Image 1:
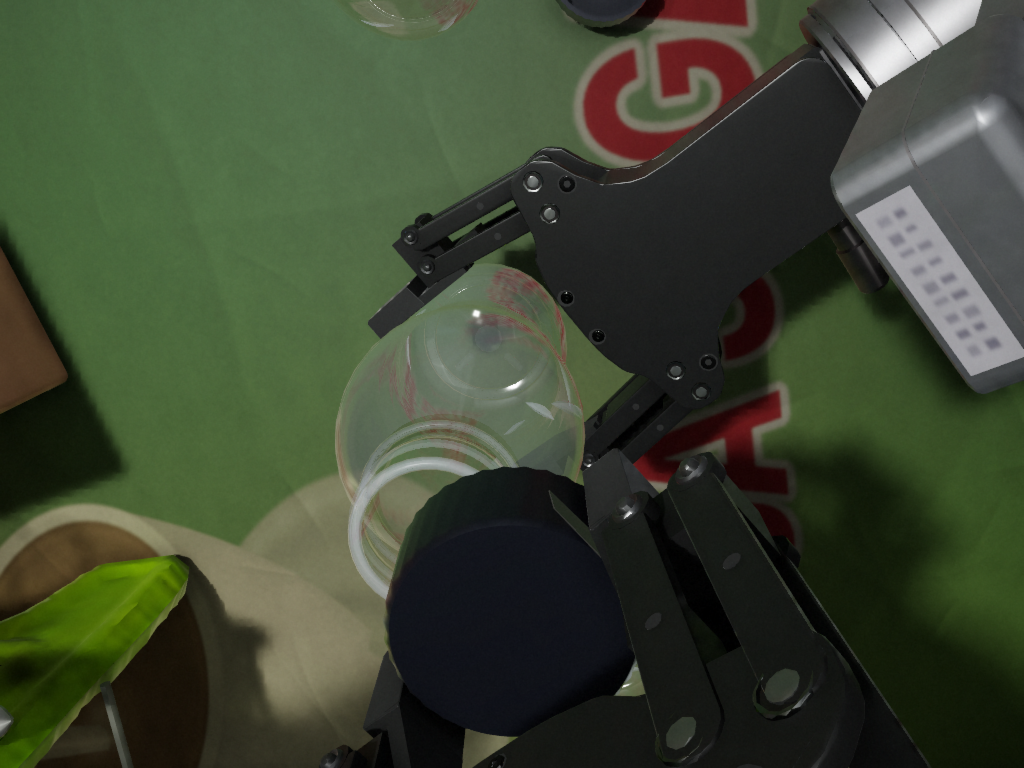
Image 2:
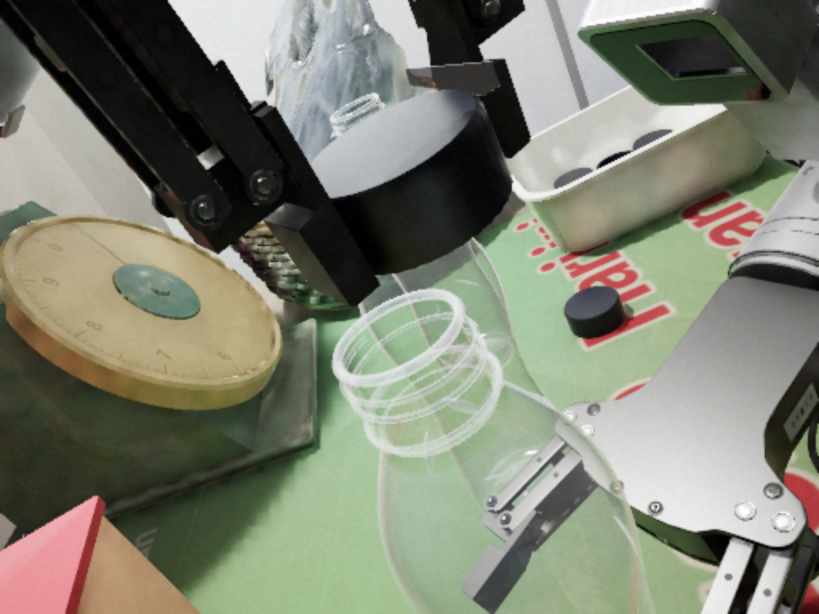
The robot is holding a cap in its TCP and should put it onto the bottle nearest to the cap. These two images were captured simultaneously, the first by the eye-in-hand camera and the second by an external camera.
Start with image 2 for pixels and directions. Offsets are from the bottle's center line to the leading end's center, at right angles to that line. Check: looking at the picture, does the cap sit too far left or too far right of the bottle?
Too far right
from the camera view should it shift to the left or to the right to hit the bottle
to the left
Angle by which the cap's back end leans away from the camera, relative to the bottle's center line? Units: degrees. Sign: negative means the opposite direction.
-5.4
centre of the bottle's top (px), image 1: (431,540)
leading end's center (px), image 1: (515,573)
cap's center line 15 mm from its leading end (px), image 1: (513,625)
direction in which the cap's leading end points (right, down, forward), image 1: [0.02, -0.34, 0.94]
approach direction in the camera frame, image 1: [0.03, -0.25, 0.97]
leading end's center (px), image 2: (422,213)
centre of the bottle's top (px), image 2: (394,331)
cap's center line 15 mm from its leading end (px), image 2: (391,153)
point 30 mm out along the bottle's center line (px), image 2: (331,221)
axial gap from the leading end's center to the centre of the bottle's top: 22.2 mm
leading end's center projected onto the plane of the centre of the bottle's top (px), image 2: (463,296)
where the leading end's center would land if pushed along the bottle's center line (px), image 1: (518,521)
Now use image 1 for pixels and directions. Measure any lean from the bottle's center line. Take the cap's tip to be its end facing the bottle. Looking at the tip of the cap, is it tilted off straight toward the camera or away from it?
Toward
